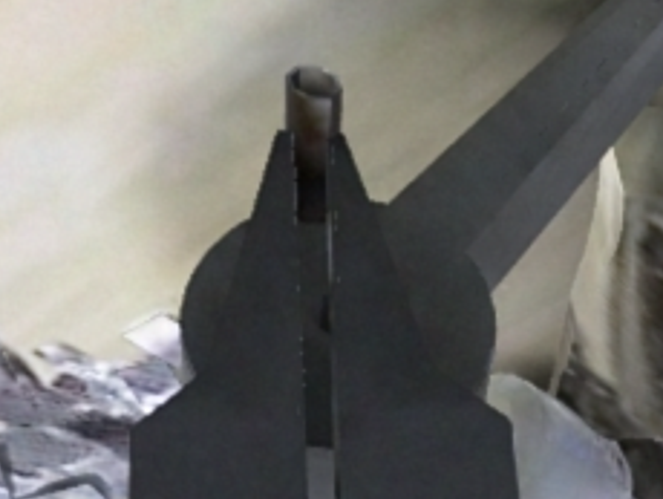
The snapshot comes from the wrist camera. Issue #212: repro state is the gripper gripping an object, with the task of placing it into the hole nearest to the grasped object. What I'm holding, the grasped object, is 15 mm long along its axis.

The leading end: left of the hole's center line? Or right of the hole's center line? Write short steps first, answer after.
Leading end at (310, 206), hole at (338, 315)
Gap along the axis ≈ 18.7 mm
Pushed straight in, it lands at (308, 325)
Its miss has a component of 30.0 px left
Scale that way ≈ 9.89 px/mm
Offset = 30.0 / 9.89 = 3.0 mm
Answer: Left
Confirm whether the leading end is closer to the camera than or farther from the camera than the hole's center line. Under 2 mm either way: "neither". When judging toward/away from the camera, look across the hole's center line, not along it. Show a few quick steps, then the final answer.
Leading end at (310, 206), hole at (338, 315)
Gap along the axis ≈ 18.7 mm
Pushed straight in, it lands at (308, 325)
Its miss has a component of 11.9 px closer to the camera
Scale that way ≈ 8.0 px/mm
Offset = 11.9 / 8.0 = 1.5 mm
Answer: neither
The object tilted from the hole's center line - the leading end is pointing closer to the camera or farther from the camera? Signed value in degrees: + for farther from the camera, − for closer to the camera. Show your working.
If it were straight, the object would be seen about 40° from end-on
It's seen about 46° from end-on
Its rear end leans 46 - 40 = 6° farther from the camera, so its leading end points closer to the camera
Answer: -6
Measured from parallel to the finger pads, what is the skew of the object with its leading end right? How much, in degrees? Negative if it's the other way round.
-1
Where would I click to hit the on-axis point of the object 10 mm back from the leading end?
(312, 124)
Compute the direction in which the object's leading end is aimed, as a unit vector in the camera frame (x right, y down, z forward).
[-0.03, 0.69, 0.72]
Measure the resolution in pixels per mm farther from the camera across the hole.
8.0
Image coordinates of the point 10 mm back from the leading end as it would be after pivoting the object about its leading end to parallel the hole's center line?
(312, 132)
